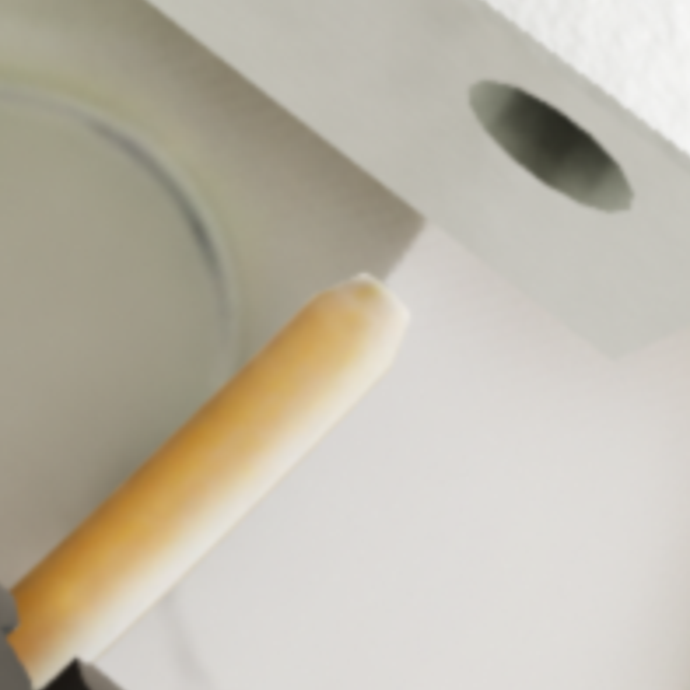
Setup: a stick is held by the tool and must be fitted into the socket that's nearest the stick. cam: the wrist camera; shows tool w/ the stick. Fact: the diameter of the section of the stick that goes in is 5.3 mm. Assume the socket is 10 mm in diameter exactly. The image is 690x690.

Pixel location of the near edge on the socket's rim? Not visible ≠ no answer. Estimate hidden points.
[572, 119]

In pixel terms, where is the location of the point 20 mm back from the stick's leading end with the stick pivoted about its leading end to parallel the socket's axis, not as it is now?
[116, 619]

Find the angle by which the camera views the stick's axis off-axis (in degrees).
79 degrees

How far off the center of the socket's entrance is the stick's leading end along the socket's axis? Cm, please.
1.03 cm

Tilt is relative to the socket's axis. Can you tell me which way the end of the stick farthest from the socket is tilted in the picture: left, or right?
Left

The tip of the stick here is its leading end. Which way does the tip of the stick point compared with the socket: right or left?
Right

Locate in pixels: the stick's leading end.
[386, 296]

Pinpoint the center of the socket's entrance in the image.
[549, 148]

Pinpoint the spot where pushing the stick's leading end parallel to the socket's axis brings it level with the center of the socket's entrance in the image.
[511, 135]

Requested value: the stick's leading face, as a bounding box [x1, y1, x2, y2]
[353, 264, 419, 327]

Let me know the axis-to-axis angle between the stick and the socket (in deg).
5 degrees
